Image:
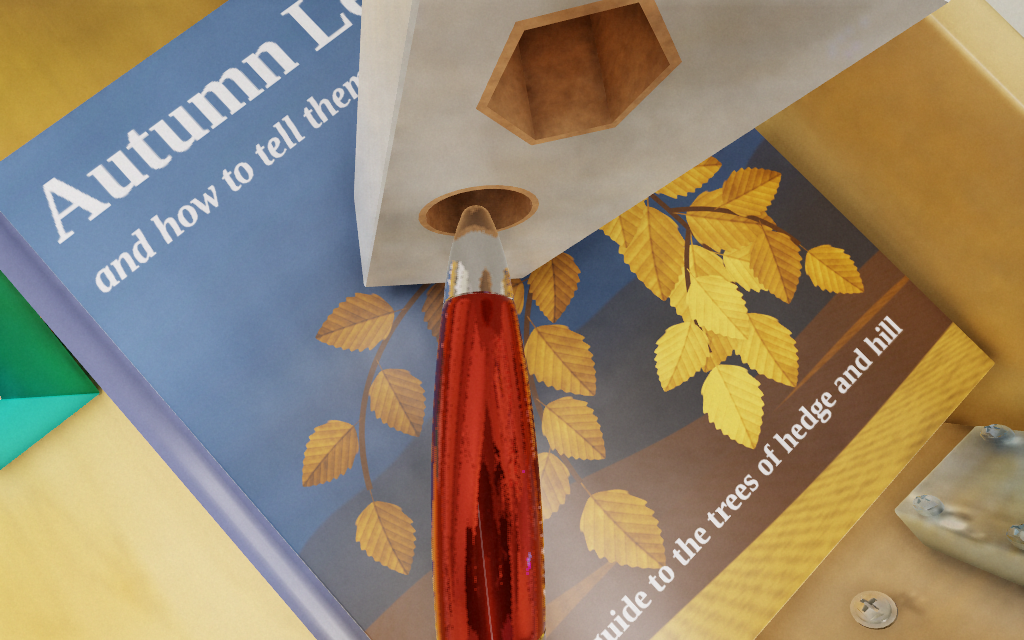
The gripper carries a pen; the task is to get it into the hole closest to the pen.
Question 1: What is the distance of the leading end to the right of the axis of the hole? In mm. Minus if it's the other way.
-0.6
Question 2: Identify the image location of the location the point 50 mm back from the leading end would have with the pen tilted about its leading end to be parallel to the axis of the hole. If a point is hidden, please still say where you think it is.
(528, 559)
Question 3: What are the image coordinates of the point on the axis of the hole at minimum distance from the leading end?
(480, 217)
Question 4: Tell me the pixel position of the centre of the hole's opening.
(479, 214)
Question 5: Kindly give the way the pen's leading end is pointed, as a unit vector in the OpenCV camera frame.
[-0.06, -0.95, 0.30]
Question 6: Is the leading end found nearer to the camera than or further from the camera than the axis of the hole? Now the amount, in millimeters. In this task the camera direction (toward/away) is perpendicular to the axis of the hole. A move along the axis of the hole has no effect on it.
Nearer, 2.6 mm
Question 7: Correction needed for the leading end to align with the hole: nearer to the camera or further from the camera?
Further
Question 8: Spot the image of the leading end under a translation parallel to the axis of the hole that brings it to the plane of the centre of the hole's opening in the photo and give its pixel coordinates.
(475, 207)
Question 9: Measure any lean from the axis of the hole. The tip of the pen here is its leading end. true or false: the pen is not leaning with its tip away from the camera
false
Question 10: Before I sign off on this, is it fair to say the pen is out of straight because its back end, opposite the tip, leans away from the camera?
No
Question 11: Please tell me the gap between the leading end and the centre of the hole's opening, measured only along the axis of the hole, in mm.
0.6 mm
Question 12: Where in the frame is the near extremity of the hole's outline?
(476, 189)
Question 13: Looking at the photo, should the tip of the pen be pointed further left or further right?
It should be pointed further left.
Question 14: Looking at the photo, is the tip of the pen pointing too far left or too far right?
It's pointing too far right.
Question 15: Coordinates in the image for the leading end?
(475, 211)
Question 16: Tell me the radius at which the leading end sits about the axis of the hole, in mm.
2.7 mm
